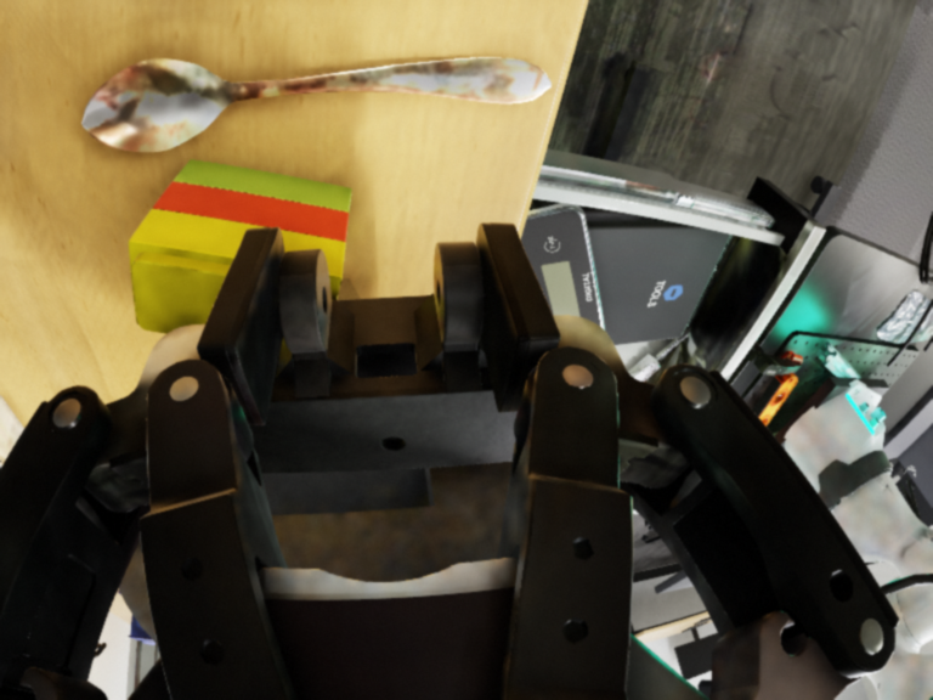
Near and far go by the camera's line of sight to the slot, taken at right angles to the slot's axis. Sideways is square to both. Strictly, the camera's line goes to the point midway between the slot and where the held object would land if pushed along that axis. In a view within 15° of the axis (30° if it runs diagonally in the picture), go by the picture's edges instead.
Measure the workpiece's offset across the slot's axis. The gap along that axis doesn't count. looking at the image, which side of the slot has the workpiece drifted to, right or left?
right

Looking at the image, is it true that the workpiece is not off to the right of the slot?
No
